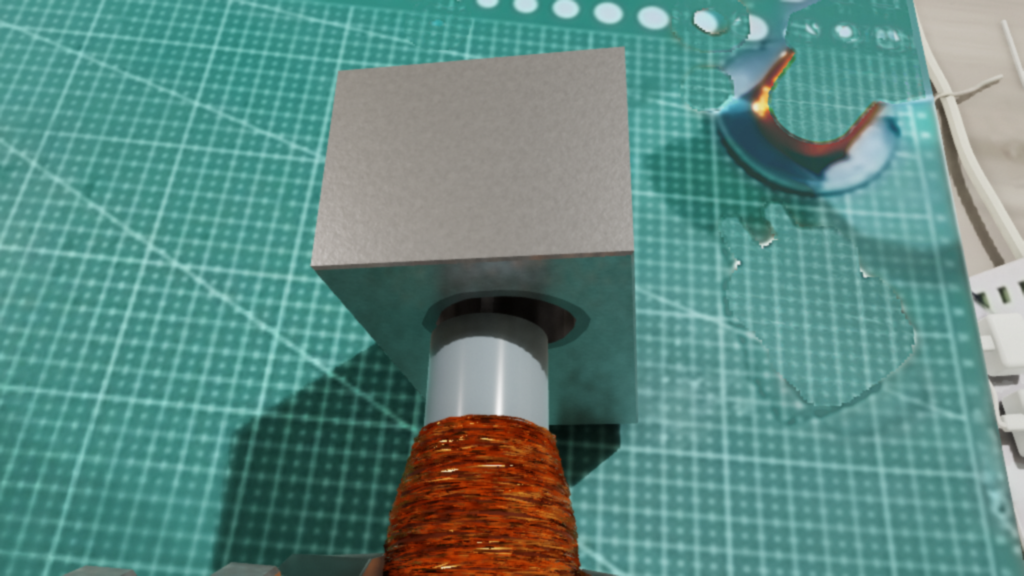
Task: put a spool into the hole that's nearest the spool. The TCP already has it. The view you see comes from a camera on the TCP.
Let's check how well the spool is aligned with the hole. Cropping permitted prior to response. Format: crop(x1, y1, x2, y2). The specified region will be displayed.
crop(280, 116, 740, 576)
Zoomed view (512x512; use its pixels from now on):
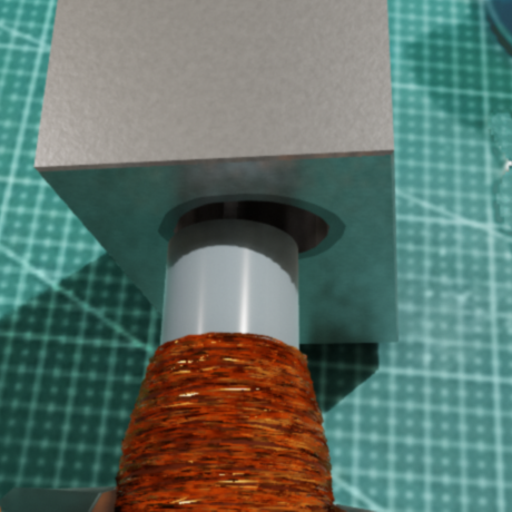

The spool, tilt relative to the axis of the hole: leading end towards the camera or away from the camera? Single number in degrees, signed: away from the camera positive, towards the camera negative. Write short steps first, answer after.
Leading end at [233, 250]
30 mm back along its center line: [227, 405]
If it were straight, that would be at [227, 410]
The difference has a component of 3.6 px towards the camera
At about 1.1 px/mm, that's 3.6 / 1.1 = 3.3 mm
Its rear end leans asin(3.3 / 30) = 6° that way, so its leading end points away from the camera
So: +6
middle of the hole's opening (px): [251, 231]
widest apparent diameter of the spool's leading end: 130 px
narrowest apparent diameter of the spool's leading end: 59 px
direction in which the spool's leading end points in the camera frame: [0.02, -0.86, 0.51]
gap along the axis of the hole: 4.1 mm
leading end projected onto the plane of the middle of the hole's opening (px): [233, 230]
